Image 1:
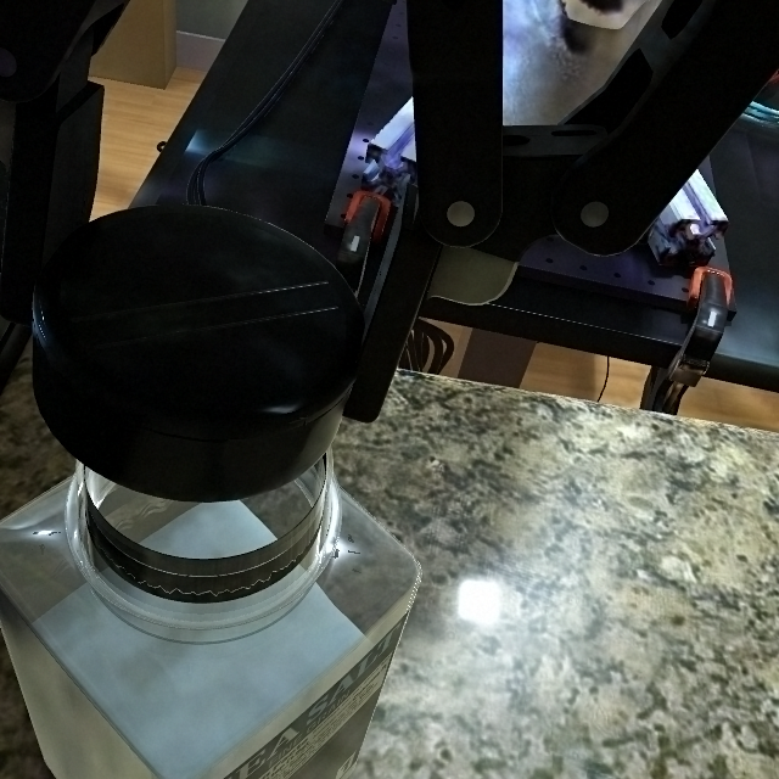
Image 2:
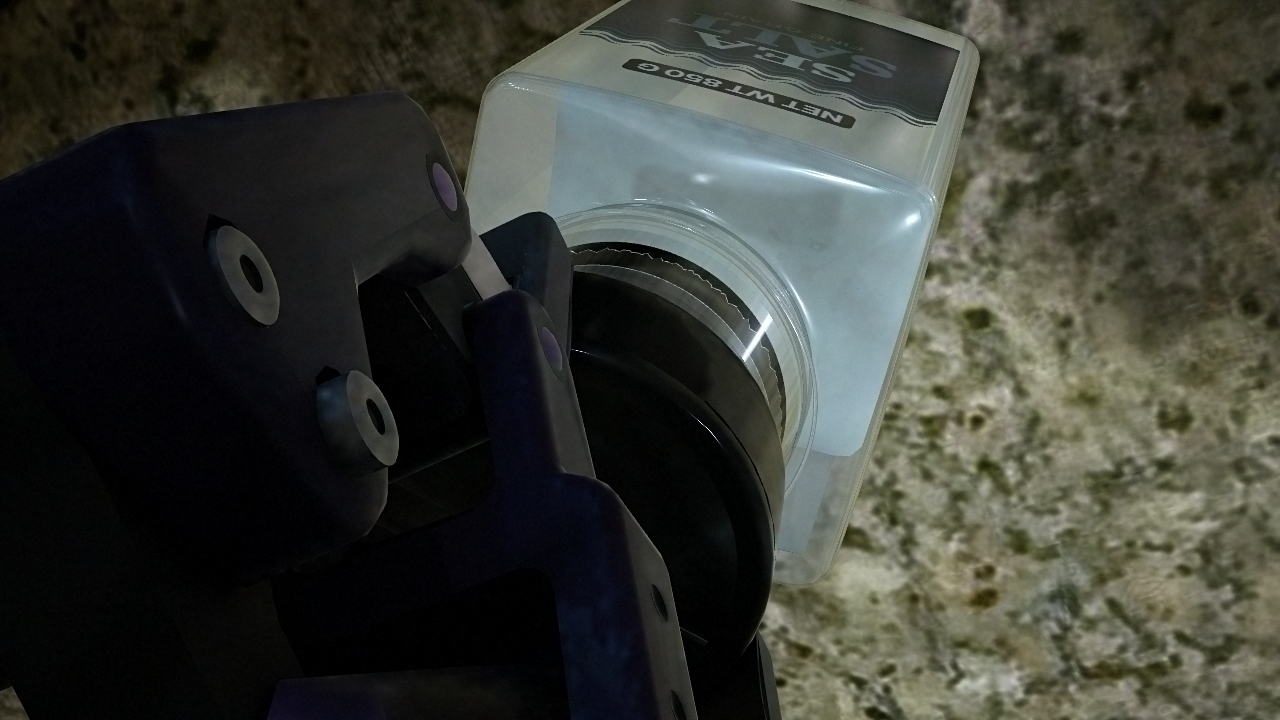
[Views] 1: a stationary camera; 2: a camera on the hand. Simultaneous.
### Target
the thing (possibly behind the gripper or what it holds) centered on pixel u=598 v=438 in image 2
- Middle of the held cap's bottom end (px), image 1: (194, 380)
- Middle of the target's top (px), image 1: (208, 455)
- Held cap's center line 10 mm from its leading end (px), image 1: (202, 341)
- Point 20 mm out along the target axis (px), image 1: (209, 386)
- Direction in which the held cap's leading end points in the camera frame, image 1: [-0.27, 0.67, 0.69]
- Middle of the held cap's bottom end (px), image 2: (568, 465)
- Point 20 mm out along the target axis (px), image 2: (554, 503)
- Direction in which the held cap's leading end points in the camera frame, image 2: [0.16, -0.45, 0.88]
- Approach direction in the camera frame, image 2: [0.25, -0.37, 0.90]
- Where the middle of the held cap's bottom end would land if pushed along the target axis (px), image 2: (605, 410)
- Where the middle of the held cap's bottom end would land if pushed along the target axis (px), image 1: (194, 440)
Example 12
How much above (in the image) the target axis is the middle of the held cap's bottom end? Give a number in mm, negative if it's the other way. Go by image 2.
4
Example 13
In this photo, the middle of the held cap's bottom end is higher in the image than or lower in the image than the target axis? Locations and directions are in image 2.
Higher
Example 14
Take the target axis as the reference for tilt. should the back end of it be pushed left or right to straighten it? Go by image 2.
left
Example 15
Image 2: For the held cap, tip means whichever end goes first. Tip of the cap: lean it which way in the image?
Right
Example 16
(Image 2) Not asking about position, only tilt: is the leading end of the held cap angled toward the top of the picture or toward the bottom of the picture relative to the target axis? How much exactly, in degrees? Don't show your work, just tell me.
5° up
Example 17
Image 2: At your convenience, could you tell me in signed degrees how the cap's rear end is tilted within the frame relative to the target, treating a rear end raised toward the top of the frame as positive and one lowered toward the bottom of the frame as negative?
-5°
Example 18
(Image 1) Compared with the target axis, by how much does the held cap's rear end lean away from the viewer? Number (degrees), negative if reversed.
1
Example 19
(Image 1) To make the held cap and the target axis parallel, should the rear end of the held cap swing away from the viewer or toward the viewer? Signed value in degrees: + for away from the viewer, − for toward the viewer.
-1
